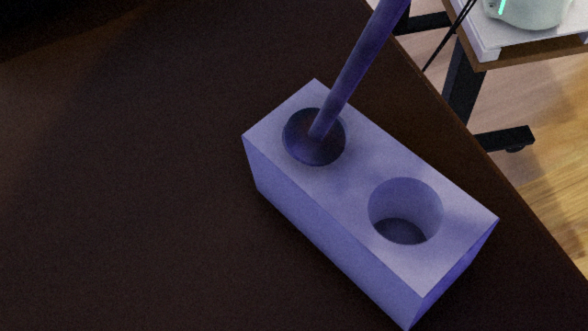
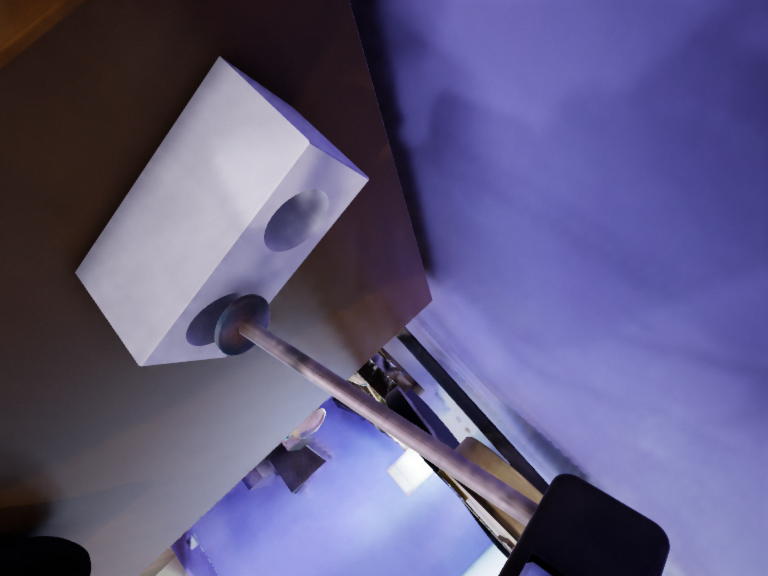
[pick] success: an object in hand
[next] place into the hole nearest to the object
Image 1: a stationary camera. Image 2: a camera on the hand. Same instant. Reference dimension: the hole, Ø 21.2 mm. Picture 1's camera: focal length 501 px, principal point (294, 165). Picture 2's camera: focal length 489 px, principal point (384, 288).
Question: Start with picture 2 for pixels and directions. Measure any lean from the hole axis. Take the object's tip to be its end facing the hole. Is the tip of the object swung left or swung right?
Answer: It's swung left.
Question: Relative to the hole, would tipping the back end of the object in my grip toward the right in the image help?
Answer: No
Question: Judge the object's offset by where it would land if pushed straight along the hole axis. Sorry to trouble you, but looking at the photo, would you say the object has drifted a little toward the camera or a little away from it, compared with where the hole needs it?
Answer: away
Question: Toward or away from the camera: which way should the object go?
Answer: Toward the camera
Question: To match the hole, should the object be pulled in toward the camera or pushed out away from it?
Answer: Pulled in
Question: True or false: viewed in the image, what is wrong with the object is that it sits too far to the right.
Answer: True
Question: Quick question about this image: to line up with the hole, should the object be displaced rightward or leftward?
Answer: It should be displaced leftward.
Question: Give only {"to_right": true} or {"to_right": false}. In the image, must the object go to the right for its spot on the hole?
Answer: {"to_right": false}
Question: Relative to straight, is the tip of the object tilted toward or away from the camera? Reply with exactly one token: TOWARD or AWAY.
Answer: AWAY
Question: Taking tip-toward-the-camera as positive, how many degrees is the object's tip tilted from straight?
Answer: -14 degrees
